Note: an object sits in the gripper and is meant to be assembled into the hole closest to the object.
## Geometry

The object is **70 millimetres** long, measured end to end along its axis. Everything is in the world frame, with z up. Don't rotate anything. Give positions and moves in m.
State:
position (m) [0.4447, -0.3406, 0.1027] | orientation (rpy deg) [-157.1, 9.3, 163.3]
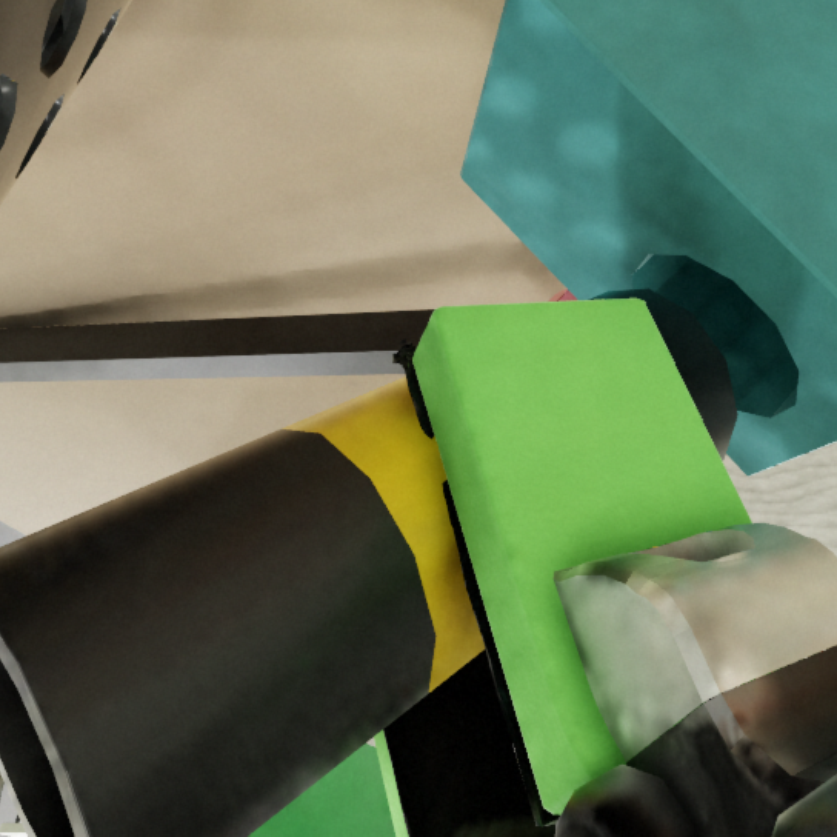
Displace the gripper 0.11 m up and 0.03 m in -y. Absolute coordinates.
[0.4447, -0.3706, 0.2127]
